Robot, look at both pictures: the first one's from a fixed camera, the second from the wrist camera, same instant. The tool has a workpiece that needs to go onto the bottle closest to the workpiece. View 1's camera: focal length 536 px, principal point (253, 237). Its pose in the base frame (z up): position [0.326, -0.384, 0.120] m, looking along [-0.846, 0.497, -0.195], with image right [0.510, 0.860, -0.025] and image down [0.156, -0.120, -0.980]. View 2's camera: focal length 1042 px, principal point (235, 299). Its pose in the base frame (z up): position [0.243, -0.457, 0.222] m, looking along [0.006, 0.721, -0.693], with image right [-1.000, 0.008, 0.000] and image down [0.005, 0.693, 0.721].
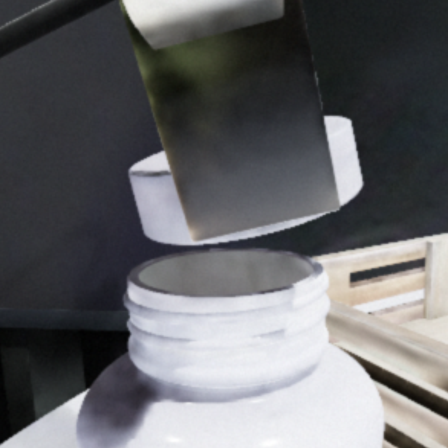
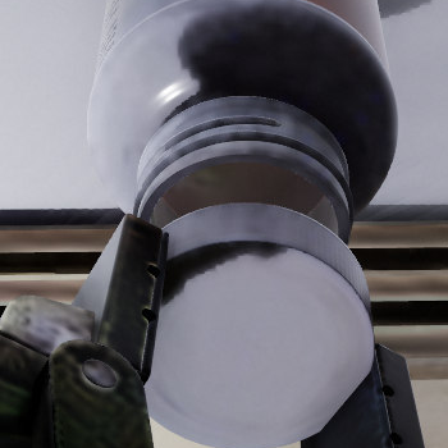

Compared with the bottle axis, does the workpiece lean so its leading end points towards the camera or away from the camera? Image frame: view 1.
away
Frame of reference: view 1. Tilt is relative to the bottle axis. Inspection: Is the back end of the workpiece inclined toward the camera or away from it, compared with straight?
The back end is inclined 7° toward the camera.
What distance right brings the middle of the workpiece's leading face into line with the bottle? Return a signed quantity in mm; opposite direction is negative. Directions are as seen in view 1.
-5
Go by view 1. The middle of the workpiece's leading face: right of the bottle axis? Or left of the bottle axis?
right
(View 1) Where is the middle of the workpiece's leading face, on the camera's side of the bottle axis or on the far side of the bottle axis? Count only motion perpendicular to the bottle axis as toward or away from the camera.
far side
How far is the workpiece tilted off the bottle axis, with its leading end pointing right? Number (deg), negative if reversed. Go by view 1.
11
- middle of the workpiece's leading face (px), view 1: (252, 202)
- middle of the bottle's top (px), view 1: (226, 268)
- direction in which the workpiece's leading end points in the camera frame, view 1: [0.22, 0.93, 0.31]
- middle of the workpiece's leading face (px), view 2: (244, 312)
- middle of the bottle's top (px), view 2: (243, 237)
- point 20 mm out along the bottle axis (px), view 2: (244, 328)
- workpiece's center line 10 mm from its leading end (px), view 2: (244, 348)
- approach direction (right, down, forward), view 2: [0.00, -0.72, 0.69]
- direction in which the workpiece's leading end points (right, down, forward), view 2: [0.01, -0.54, 0.84]
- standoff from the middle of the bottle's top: 11 mm
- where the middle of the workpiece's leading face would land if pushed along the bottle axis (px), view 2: (244, 262)
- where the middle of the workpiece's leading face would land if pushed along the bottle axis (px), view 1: (253, 263)
